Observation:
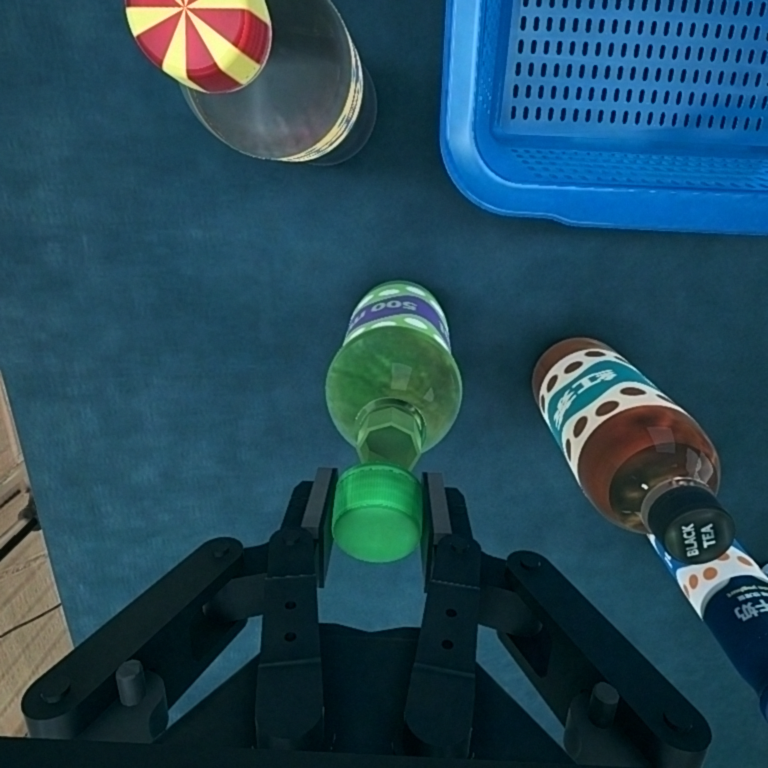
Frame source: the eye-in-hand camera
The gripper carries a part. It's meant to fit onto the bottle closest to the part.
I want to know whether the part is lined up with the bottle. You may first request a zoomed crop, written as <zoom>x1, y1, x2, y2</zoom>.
<zoom>300, 390, 460, 550</zoom>
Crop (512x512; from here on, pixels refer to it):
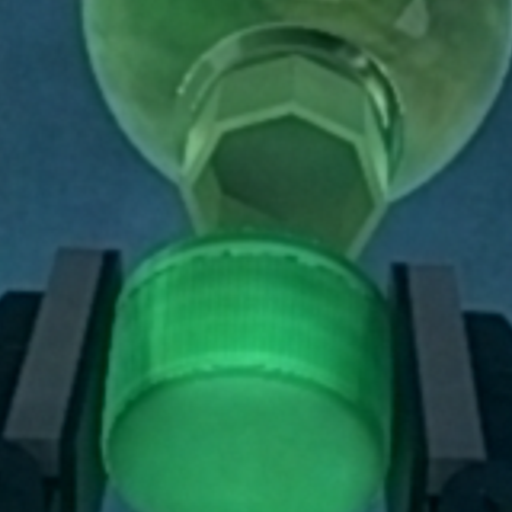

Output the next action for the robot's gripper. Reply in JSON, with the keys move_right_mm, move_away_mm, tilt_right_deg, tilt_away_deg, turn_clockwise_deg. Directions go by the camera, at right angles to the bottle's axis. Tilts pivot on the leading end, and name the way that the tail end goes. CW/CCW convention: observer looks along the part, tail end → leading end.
{"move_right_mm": 2.0, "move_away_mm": -3.7, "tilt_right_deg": -1, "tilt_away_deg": -14, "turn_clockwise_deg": 0}
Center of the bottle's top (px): (283, 196)
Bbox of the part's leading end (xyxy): [113, 227, 393, 426]
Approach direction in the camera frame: [0.05, -0.35, 0.93]
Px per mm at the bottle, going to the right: 8.3
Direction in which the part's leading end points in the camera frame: [0.04, -0.57, 0.82]
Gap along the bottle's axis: 25.0 mm
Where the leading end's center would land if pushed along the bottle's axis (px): (264, 221)
